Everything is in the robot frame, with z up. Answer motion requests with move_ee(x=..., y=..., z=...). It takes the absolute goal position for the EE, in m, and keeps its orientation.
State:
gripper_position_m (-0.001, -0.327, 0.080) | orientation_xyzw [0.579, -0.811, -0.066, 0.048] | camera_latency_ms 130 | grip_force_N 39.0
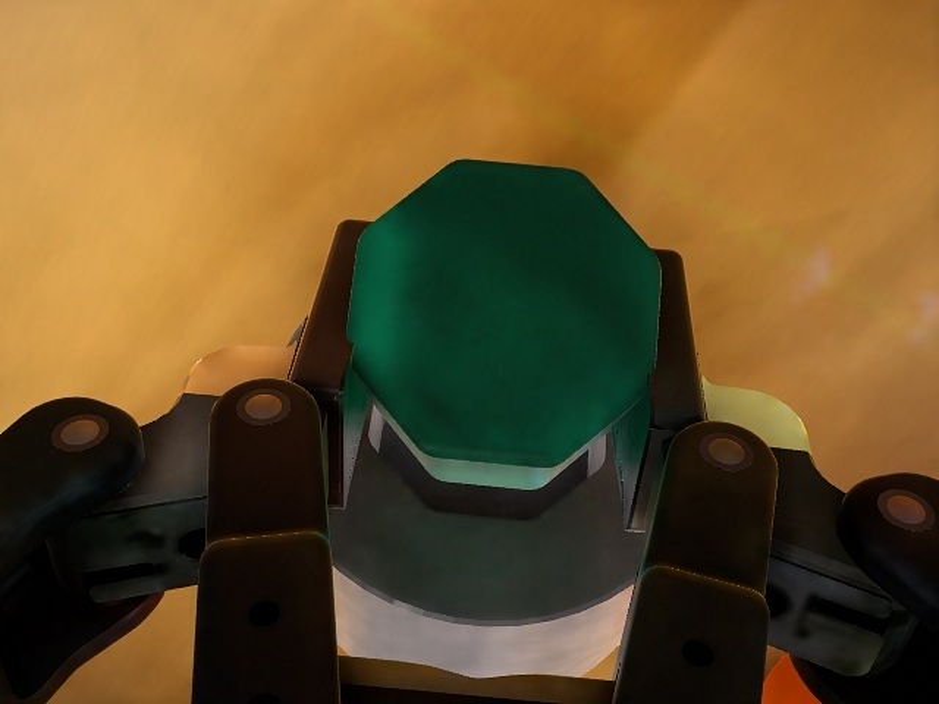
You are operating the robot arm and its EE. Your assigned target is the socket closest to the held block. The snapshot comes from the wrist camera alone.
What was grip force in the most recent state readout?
39.0 N

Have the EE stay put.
move_ee(x=-0.001, y=-0.327, z=0.080)
